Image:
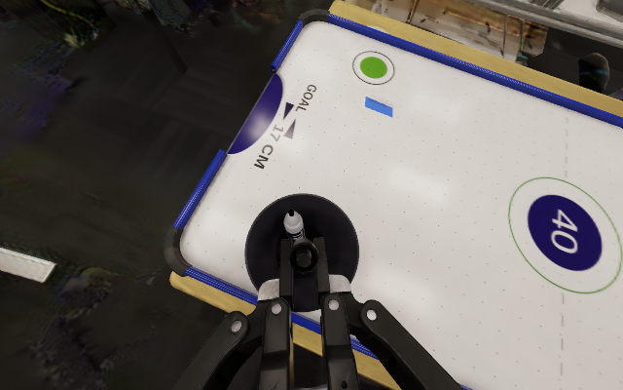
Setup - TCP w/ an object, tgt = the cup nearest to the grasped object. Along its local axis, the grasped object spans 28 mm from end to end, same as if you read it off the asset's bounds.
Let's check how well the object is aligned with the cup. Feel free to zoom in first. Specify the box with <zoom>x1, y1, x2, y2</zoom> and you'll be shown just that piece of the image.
<zoom>160, 120, 410, 370</zoom>
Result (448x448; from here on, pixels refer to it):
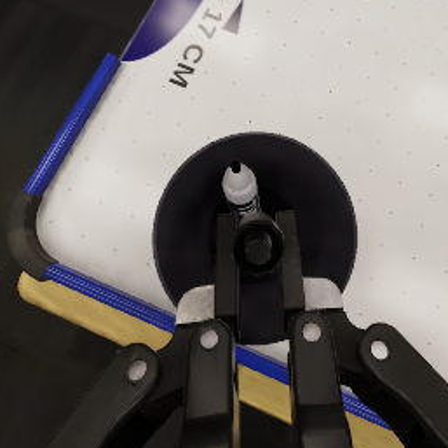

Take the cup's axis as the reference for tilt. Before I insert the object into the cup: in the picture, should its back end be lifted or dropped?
Lifted

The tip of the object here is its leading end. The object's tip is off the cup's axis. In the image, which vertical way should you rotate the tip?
Down
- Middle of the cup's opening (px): (256, 229)
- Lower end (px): (256, 231)
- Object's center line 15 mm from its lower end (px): (257, 241)
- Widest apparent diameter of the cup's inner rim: 206 px
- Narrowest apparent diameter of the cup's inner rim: 196 px
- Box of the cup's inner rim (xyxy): [157, 135, 353, 340]
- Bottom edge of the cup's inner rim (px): (255, 340)
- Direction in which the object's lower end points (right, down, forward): [-0.06, 0.03, 1.00]
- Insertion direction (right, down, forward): [-0.06, 0.28, 0.96]

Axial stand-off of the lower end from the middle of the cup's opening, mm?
Can't tell exactly when looking along the axis: probably 7 to 24 mm. A side view would settle it.
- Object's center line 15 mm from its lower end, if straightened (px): (257, 230)
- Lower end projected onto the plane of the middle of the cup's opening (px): (256, 232)
